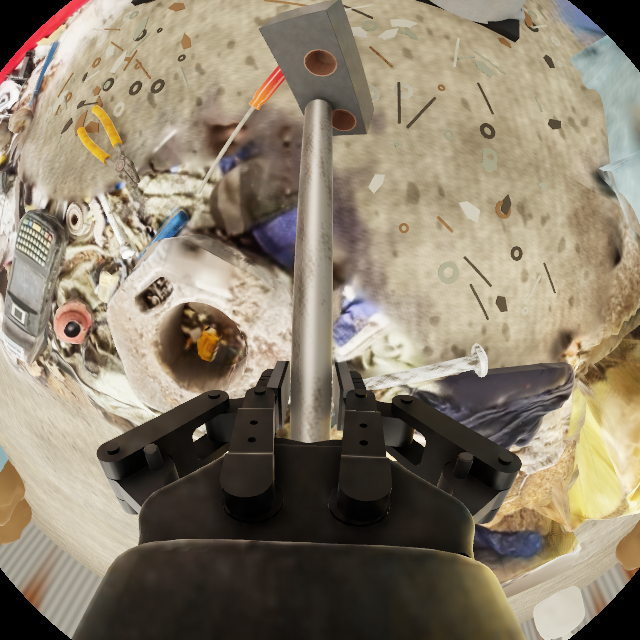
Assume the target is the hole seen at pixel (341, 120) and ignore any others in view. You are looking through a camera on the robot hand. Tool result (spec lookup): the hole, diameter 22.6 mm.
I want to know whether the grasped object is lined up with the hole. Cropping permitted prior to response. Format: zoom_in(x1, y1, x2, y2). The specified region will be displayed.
zoom_in(270, 50, 420, 200)
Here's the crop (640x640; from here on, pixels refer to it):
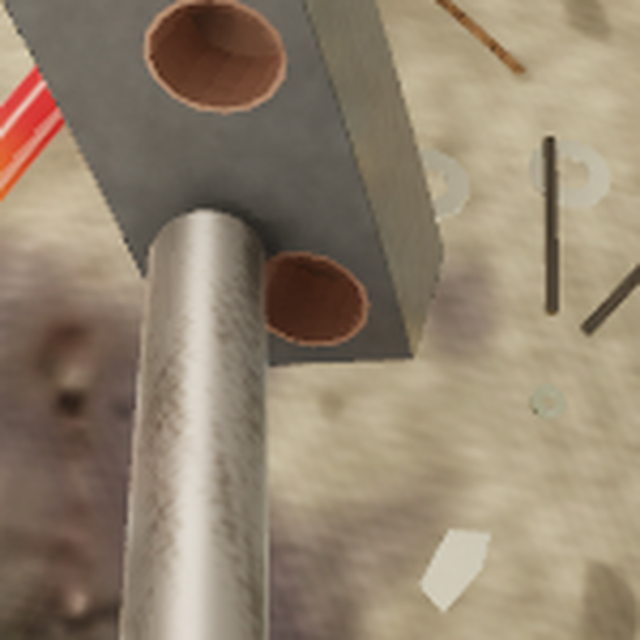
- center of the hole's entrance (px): (307, 300)
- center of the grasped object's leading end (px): (207, 250)
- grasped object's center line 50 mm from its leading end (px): (201, 420)
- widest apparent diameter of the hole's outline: 114 px
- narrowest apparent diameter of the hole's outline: 82 px
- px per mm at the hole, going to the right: 5.0
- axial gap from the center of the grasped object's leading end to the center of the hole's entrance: 5.7 mm
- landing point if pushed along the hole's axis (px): (214, 235)
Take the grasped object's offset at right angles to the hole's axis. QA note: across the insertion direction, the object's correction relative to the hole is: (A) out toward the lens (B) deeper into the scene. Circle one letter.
B
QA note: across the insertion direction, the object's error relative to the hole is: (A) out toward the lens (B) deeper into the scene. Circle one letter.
A
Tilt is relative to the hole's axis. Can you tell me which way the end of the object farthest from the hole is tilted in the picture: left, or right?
Right
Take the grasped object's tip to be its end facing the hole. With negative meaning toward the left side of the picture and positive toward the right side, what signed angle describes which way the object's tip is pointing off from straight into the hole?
-14°
